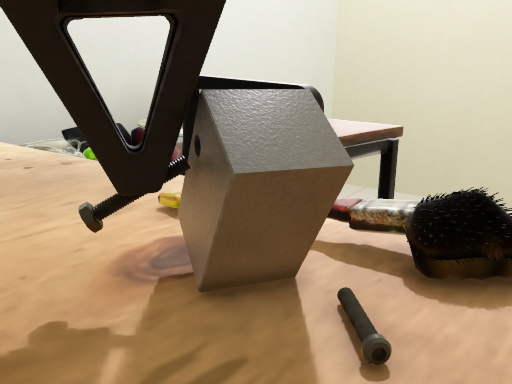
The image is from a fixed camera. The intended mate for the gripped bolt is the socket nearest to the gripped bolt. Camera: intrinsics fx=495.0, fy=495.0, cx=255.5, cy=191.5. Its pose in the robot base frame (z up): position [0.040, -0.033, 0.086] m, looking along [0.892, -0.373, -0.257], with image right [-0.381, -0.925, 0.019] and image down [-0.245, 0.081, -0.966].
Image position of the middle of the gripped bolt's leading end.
[186, 161]
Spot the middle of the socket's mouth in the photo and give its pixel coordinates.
[197, 145]
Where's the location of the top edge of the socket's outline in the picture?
[196, 134]
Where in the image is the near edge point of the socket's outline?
[200, 145]
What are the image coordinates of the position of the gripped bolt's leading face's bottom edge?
[191, 168]
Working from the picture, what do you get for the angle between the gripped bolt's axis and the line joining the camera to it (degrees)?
90°
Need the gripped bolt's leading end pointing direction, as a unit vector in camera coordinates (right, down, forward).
[0.86, -0.51, 0.10]
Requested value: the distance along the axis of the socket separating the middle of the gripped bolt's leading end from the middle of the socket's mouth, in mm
2.6 mm
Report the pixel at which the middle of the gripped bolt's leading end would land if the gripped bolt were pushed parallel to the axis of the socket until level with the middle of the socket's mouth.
[193, 161]
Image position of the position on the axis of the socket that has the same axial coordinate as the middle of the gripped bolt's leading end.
[190, 146]
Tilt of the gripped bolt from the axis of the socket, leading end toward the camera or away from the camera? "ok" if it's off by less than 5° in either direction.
Toward
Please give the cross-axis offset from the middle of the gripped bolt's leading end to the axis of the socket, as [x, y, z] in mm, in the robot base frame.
[-5.0, 0.0, 6.5]
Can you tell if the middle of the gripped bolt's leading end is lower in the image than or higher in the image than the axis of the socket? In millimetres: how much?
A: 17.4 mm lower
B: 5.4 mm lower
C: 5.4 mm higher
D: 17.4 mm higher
B
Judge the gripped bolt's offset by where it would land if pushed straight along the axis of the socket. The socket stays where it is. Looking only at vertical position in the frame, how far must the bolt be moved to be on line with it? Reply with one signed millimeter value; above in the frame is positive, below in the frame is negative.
+5.4 mm
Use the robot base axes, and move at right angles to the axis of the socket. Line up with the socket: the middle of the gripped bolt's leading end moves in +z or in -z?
+z
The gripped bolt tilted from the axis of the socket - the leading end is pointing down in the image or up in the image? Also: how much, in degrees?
Up, 27°
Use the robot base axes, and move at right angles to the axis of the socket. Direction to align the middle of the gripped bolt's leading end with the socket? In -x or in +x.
-x
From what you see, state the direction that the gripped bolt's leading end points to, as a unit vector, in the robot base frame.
[-0.12, -0.87, 0.48]
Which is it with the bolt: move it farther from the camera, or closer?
Move it closer to the camera, 6.1 mm.
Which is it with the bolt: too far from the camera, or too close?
Too far from the camera, 6.1 mm.
